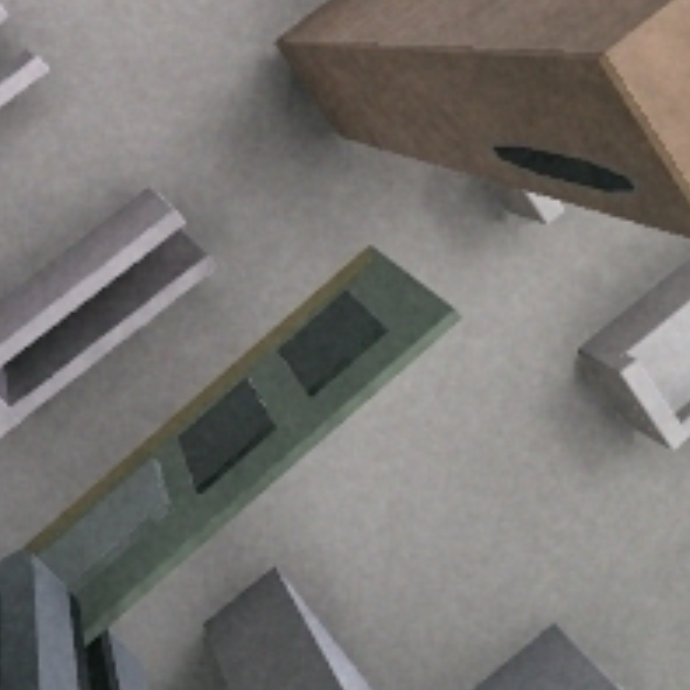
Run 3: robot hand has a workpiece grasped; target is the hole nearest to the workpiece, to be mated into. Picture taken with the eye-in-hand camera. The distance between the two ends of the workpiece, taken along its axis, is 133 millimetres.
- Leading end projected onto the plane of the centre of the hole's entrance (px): (545, 173)
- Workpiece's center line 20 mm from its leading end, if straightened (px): (258, 396)
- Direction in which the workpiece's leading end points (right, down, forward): [0.75, -0.66, -0.01]
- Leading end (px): (412, 276)
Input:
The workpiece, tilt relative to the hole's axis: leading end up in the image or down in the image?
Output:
Up
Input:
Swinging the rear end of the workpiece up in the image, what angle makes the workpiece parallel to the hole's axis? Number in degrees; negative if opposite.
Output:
3
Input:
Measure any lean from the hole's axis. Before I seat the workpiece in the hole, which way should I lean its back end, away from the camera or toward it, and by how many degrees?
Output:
Toward the camera, by 6 degrees.
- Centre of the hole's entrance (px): (555, 166)
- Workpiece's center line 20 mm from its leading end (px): (266, 404)
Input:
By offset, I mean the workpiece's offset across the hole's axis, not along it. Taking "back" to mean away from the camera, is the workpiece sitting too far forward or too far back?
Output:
too far back
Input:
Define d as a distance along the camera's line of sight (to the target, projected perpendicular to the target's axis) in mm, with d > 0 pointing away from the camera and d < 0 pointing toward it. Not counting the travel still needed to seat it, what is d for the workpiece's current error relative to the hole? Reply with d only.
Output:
3.8
